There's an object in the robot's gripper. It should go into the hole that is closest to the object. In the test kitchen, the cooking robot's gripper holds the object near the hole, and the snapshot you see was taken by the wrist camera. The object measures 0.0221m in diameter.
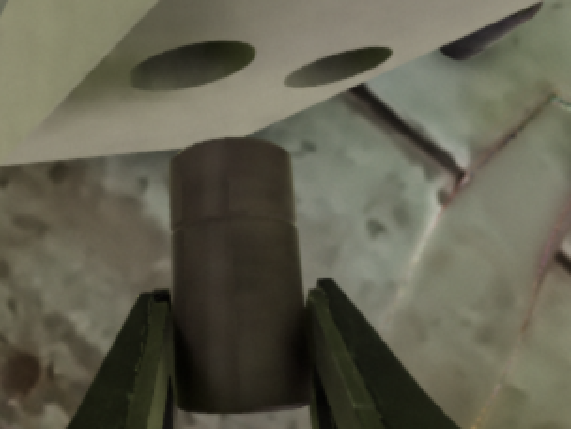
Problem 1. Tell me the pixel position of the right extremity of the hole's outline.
(256, 53)
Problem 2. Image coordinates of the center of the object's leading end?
(229, 158)
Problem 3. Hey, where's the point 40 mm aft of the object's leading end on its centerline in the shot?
(243, 390)
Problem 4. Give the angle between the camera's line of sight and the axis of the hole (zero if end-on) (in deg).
72.2°
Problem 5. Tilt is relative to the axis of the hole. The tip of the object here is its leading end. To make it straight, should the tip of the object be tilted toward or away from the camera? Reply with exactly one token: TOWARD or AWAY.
TOWARD
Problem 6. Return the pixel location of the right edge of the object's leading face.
(291, 154)
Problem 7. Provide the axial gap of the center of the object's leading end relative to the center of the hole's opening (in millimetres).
18 mm
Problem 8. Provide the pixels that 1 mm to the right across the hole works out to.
5.5
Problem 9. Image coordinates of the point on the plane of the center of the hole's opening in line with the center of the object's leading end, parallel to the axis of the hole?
(209, 64)
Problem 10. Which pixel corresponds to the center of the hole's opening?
(191, 68)
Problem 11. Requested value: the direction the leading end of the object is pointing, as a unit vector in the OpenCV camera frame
[-0.04, -0.97, 0.25]
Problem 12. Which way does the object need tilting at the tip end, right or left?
Left
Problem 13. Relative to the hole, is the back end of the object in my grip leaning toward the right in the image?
No
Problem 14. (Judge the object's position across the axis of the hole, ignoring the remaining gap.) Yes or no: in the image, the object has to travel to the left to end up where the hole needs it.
Yes
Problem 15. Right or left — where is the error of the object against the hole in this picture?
Right
